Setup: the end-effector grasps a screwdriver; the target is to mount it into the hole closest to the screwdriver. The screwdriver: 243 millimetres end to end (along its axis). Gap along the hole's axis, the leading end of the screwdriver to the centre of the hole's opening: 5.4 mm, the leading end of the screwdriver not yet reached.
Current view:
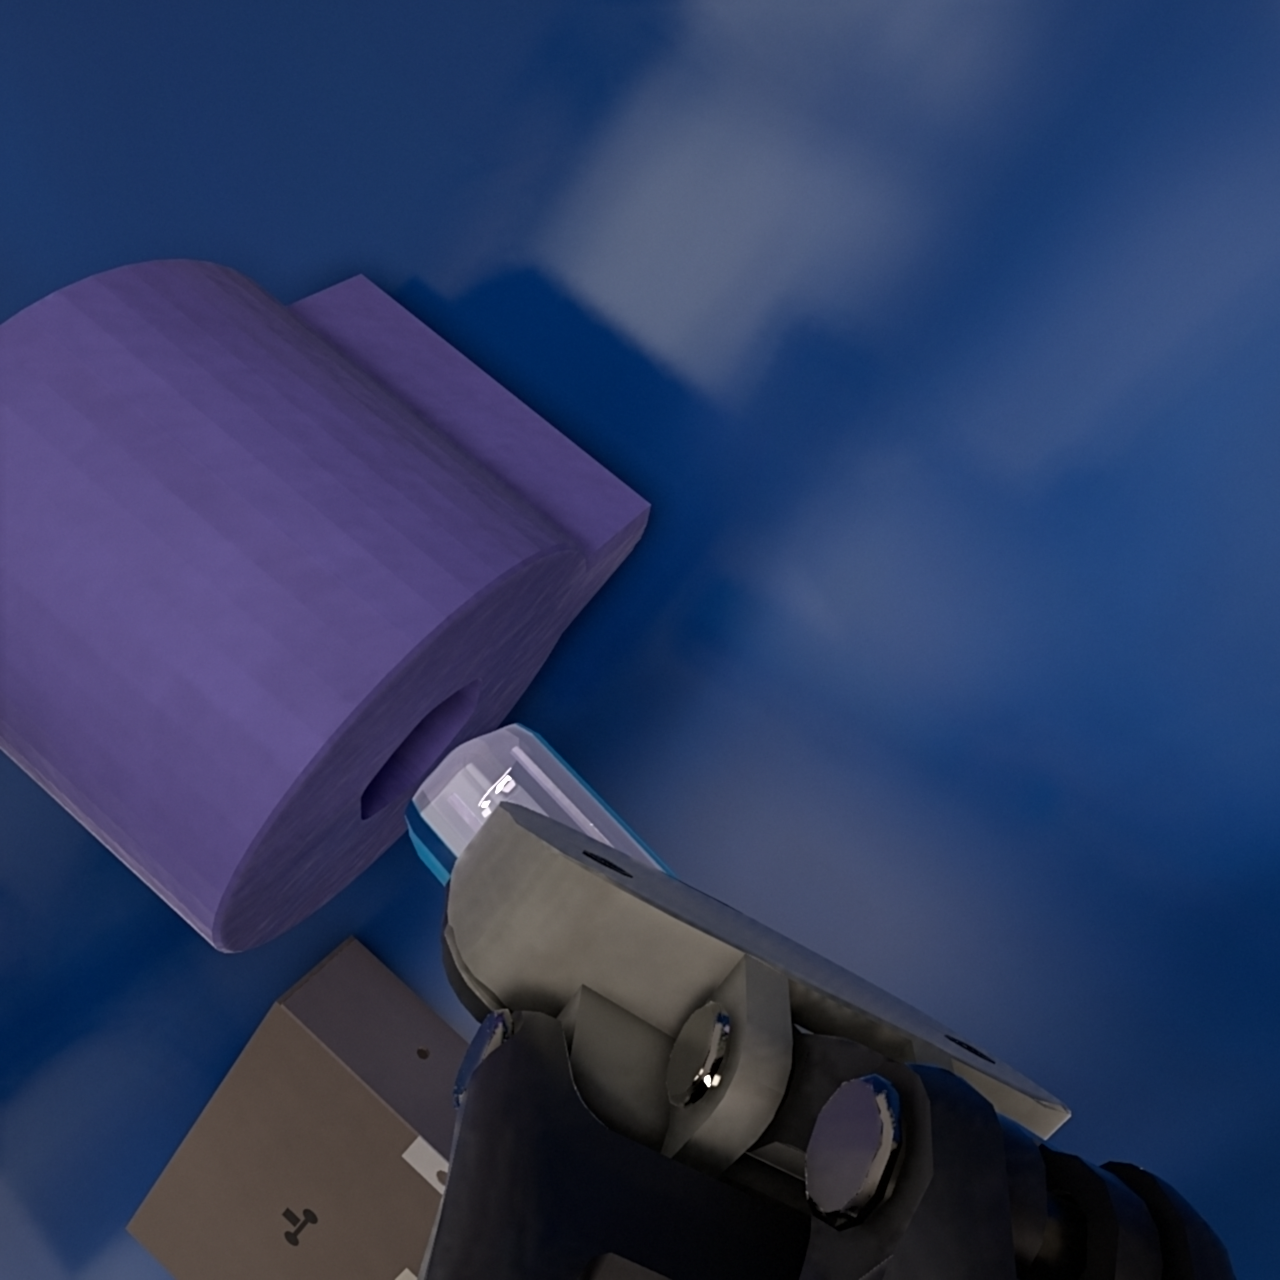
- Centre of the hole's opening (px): (422, 749)
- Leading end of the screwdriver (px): (457, 771)
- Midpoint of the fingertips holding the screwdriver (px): (633, 939)
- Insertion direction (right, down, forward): [-0.77, -0.63, 0.13]
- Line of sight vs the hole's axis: 78°
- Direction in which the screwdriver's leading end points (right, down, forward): [-0.68, -0.64, 0.35]
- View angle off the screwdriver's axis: 68°
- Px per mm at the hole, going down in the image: 7.4
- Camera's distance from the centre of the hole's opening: 14.9 cm
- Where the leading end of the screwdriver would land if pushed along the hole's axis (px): (428, 746)
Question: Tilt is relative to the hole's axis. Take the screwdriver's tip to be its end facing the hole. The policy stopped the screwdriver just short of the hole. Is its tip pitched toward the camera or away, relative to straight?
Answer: Its tip is pitched away from the camera.
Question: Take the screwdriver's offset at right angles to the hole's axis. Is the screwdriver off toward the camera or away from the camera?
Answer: away from the camera
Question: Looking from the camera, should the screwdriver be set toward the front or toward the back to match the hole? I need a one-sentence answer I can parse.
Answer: It should be set toward the front.
